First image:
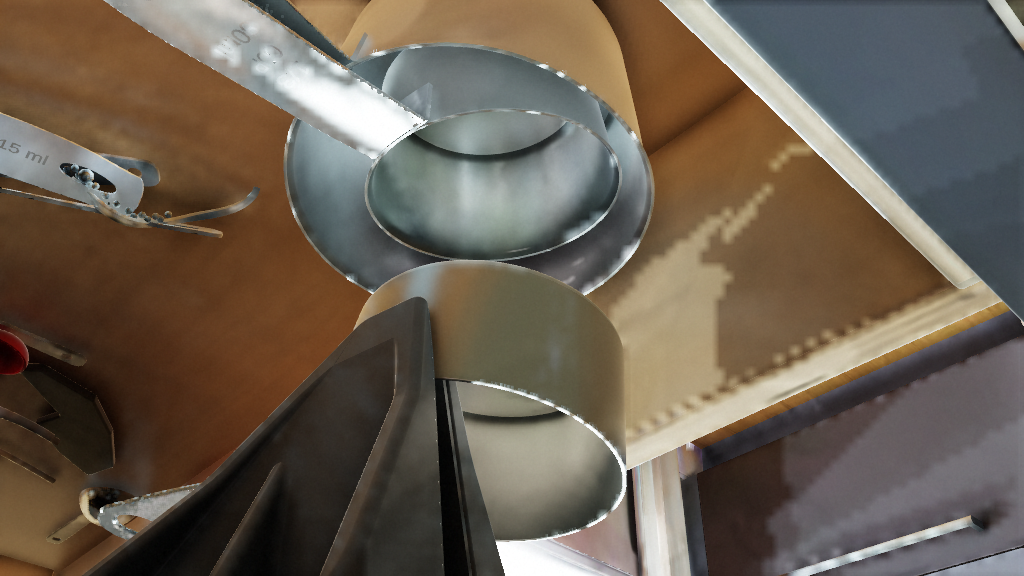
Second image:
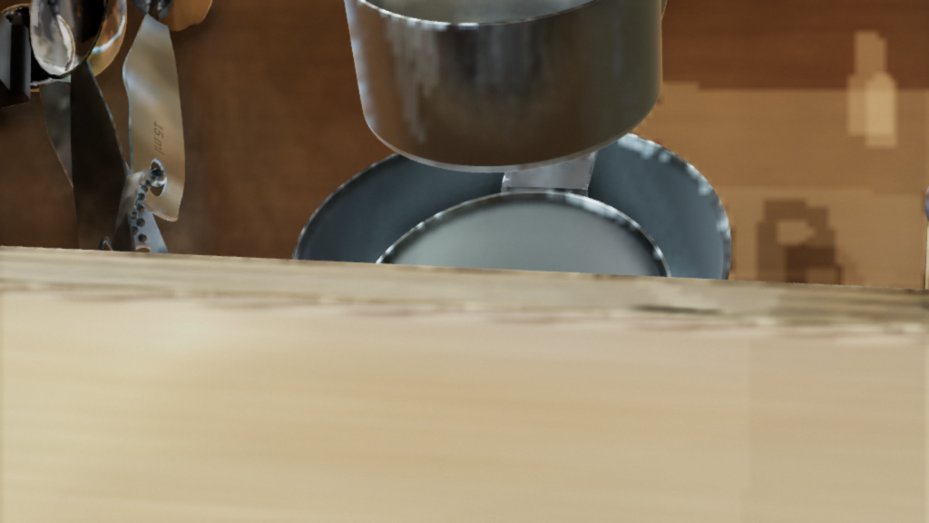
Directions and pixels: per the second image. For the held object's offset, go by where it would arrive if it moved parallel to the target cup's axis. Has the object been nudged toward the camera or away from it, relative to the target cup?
Toward it

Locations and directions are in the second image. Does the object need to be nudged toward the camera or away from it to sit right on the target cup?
Away from it

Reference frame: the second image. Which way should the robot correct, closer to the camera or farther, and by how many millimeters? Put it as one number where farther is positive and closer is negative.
+6.1 mm

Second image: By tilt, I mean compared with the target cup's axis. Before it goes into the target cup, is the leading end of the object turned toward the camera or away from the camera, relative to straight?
toward

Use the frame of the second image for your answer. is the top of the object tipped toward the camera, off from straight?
no

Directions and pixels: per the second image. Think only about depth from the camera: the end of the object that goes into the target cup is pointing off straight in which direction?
Toward the camera

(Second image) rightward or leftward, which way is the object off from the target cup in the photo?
rightward

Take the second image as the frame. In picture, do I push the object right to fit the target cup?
No
